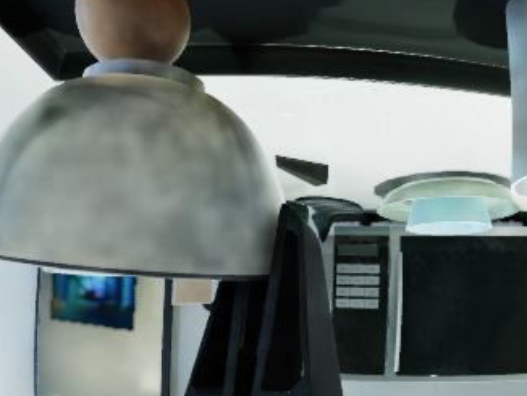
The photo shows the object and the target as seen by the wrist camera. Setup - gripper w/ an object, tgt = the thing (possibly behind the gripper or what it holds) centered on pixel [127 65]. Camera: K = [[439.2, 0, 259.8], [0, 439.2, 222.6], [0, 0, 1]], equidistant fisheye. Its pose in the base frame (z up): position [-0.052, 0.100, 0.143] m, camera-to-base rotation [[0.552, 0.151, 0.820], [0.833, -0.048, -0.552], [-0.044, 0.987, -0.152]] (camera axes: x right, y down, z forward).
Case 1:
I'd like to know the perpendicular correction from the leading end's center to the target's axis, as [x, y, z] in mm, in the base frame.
[-1.6, -9.8, 0.0]
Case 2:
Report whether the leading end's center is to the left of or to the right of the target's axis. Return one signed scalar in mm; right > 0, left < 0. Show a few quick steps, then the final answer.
Leading end at [143, 83], target at [127, 65]
Gap along the axis ≈ 10.0 mm
Pushed straight on, it lands at [147, 59]
Its miss has a component of 18.9 px right
Scale that way ≈ 2.61 px/mm
Offset = 18.9 / 2.61 = 7.2 mm
So: 7.2
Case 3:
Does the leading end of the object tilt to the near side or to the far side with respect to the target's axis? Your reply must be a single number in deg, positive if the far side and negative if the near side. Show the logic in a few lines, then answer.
If it were straight, the object would be seen about 64° from end-on
It's seen about 70° from end-on
Its tail end leans 70 - 64 = 6° to the far side, so its leading end points to the near side
So: -6
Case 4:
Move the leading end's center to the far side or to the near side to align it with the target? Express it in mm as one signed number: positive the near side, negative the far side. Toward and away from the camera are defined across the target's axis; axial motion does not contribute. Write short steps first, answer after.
Leading end at [143, 83], target at [127, 65]
Gap along the axis ≈ 10.0 mm
Pushed straight on, it lands at [147, 59]
Its miss has a component of 8.5 px to the near side
Scale that way ≈ 1.23 px/mm
Offset = 8.5 / 1.23 = 6.9 mm
So: -6.9
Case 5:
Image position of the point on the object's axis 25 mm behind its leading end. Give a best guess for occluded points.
[134, 149]
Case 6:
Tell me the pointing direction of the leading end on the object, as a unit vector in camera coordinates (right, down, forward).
[0.08, -1.00, 0.05]
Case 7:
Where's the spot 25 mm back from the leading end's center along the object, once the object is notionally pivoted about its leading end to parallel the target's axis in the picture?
[135, 148]
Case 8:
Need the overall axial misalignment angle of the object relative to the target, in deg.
6°
